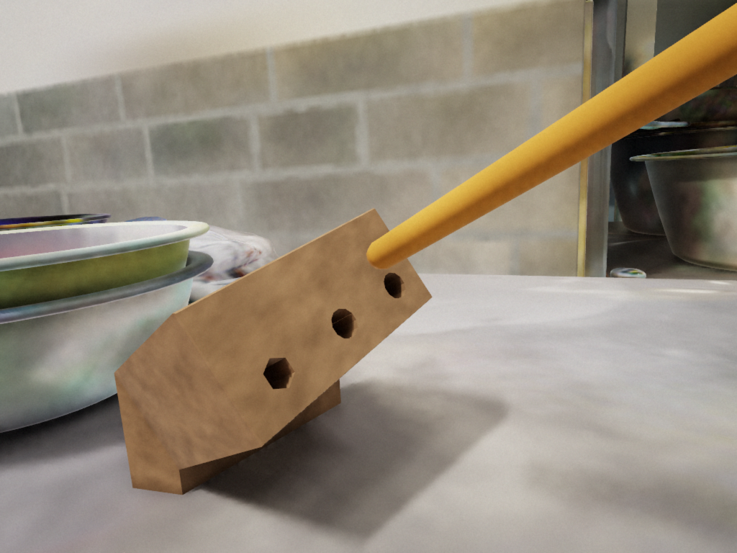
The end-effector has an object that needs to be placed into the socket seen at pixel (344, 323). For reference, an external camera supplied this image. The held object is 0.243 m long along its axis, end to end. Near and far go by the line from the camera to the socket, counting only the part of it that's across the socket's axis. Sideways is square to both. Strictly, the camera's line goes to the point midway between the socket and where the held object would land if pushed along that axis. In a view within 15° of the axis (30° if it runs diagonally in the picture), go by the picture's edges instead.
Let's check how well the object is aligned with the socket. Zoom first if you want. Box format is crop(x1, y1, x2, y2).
crop(180, 100, 480, 400)
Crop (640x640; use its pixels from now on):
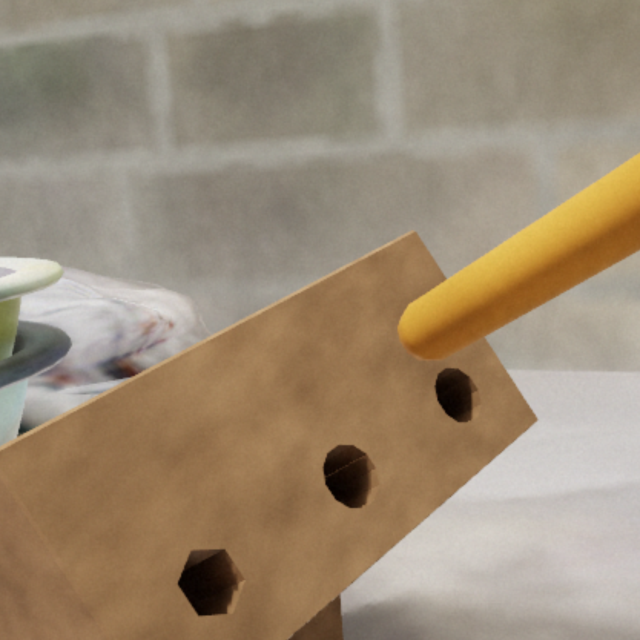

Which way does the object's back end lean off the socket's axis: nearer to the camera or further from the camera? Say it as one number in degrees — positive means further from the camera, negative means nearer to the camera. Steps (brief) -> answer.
Leading end at (418,336)
20 mm back along its center line: (560,250)
If it were straight, that would be at (559,244)
The difference has a component of 2.0 px nearer to the camera
At about 6.67 px/mm, that's 2.0 / 6.67 = 0.3 mm
Its back end leans asin(0.3 / 20) = 1° that way, so its leading end points further from the camera
Answer: -1

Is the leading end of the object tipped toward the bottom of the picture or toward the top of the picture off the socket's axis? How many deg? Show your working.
Leading end at (418,336)
20 mm back along its center line: (560,250)
If it were straight, that would be at (559,244)
The difference has a component of 5.7 px toward the bottom of the picture
At about 11.6 px/mm, that's 5.7 / 11.6 = 0.5 mm
Its back end leans asin(0.5 / 20) = 1° that way, so its leading end points toward the top of the picture
Answer: up, 1°

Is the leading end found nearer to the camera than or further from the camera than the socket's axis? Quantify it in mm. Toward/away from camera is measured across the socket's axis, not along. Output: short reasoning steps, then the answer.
Leading end at (418,336), socket at (351,476)
Gap along the axis ≈ 23.3 mm
Pushed straight in, it lands at (295,416)
Its miss has a component of 17.7 px nearer to the camera
Scale that way ≈ 6.69 px/mm
Offset = 17.7 / 6.69 = 2.6 mm
Answer: nearer, 2.6 mm

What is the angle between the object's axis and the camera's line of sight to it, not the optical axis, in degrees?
46°

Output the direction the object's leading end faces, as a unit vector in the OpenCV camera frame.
[-0.60, 0.34, 0.72]
